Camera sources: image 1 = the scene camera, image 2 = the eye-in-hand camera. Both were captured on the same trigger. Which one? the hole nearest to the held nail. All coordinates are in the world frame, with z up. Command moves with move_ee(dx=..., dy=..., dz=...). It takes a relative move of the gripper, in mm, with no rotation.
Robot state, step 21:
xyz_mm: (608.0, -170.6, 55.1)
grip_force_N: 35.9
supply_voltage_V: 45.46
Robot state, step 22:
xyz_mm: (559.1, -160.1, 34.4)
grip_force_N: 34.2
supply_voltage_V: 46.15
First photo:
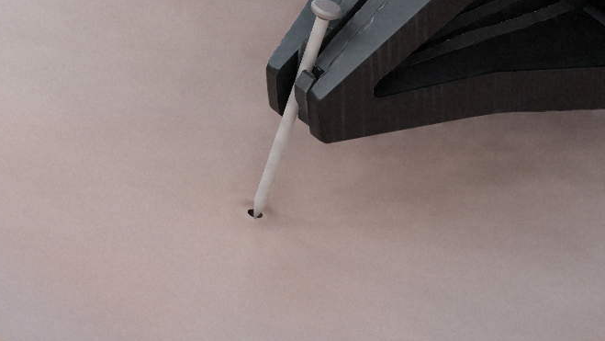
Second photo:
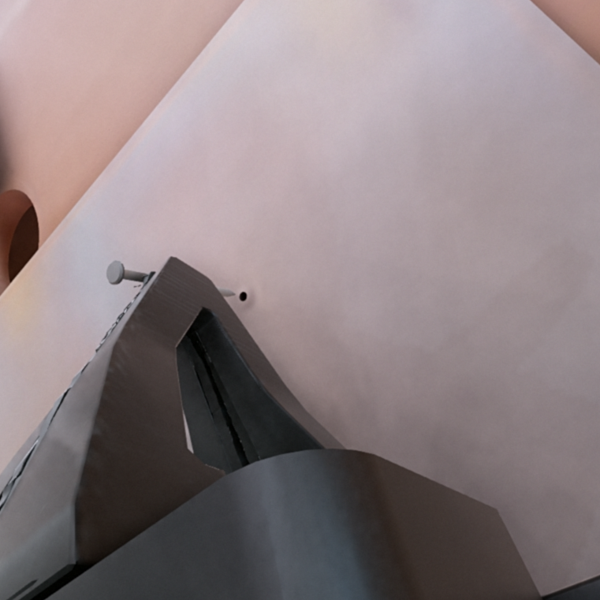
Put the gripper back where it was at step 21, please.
move_ee(dx=48.9, dy=-10.5, dz=20.7)
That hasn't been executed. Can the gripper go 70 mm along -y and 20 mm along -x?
move_ee(dx=-20.0, dy=-70.0, dz=0.0)
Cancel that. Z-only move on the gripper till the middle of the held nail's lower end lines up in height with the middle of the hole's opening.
move_ee(dx=0.0, dy=0.0, dz=-0.5)
